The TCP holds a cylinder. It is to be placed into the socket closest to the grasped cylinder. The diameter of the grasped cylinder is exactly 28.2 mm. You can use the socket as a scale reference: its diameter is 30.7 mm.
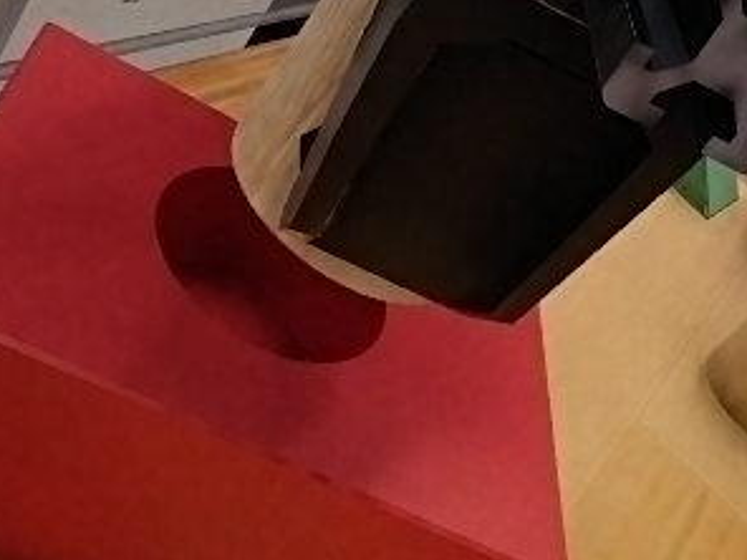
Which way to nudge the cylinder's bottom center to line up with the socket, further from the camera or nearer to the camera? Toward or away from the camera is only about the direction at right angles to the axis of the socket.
Further
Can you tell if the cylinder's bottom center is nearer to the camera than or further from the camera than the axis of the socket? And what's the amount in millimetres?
9.1 mm nearer
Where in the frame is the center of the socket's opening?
(275, 259)
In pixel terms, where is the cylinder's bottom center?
(350, 202)
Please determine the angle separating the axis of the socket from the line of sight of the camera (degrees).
54.0
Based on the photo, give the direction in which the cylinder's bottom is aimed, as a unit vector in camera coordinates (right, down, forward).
[-0.55, 0.69, 0.46]
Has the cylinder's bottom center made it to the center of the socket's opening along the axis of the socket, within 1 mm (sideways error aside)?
No
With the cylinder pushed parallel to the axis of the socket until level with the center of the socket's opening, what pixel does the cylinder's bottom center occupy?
(267, 312)
